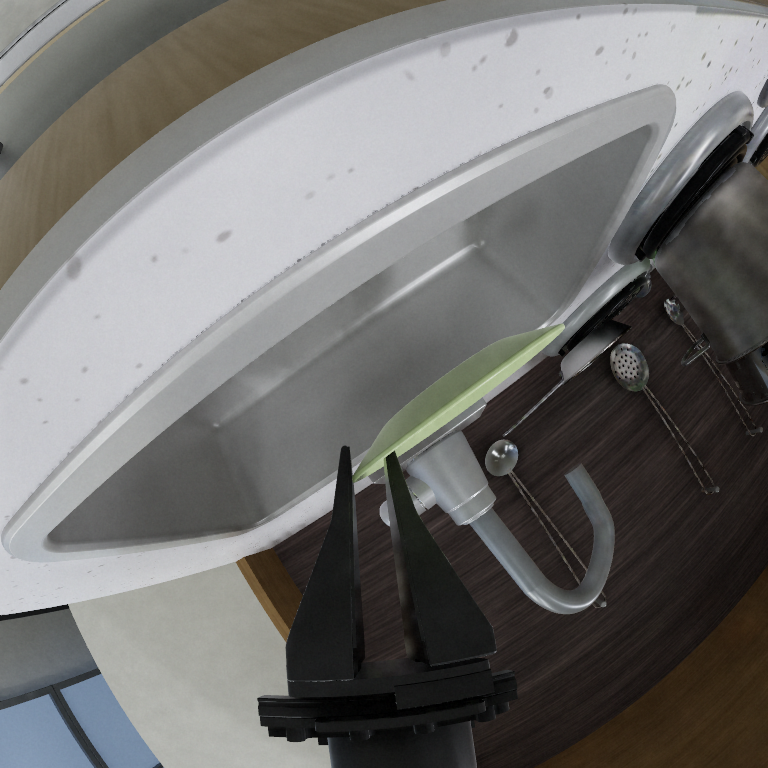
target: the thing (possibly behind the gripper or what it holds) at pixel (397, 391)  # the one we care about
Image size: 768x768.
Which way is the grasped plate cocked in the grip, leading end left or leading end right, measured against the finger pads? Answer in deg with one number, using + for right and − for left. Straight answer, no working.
-29

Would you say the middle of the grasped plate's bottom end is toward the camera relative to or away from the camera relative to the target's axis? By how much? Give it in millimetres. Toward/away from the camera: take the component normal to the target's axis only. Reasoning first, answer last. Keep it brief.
Leading end at (445, 386), target at (397, 391)
Gap along the axis ≈ 7.3 mm
Pushed straight in, it lands at (434, 371)
Its miss has a component of 6.3 px away from the camera
Scale that way ≈ 0.66 px/mm
Offset = 6.3 / 0.66 = 9.5 mm
=> away, 9.5 mm

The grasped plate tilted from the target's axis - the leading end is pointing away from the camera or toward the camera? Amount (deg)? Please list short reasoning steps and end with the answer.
If it were straight, the grasped plate would be seen about 79° from end-on
It's seen about 84° from end-on
Its tail end leans 84 - 79 = 5° away from the camera, so its leading end points toward the camera
=> toward, 5 degrees

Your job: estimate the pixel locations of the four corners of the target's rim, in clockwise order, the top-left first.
(29, 553), (669, 115), (558, 317), (258, 526)

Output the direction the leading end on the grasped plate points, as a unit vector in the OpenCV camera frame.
[-0.57, -0.80, 0.20]
